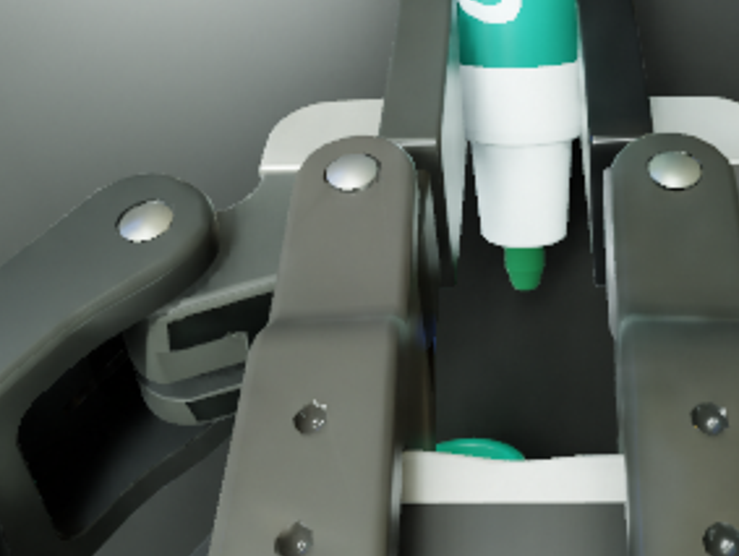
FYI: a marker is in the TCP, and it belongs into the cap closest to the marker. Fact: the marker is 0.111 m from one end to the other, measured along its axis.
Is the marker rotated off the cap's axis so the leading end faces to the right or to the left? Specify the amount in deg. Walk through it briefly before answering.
Leading end at (525, 287)
30 mm back along its center line: (518, 61)
If it were straight, that would be at (515, 61)
The difference has a component of 3.3 px to the right
At about 7.67 px/mm, that's 3.3 / 7.67 = 0.4 mm
Its back end leans asin(0.4 / 30) = 1° that way, so its leading end points to the left
So: Left, 1°
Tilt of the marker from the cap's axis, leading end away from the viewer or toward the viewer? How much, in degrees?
Away, 1°
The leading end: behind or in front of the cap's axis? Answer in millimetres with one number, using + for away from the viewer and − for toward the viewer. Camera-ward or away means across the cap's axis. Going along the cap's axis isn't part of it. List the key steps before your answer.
Leading end at (525, 287), cap at (466, 465)
Gap along the axis ≈ 24.9 mm
Pushed straight in, it lands at (534, 472)
Its miss has a component of 9.7 px toward the viewer
Scale that way ≈ 3.74 px/mm
Offset = 9.7 / 3.74 = 2.6 mm
So: -2.6
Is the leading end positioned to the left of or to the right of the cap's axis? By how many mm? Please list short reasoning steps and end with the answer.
Leading end at (525, 287), cap at (466, 465)
Gap along the axis ≈ 24.9 mm
Pushed straight in, it lands at (534, 472)
Its miss has a component of 67.8 px to the right
Scale that way ≈ 7.47 px/mm
Offset = 67.8 / 7.47 = 9.1 mm
So: Right, 9.1 mm
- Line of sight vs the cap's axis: 63°
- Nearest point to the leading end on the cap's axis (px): (457, 284)
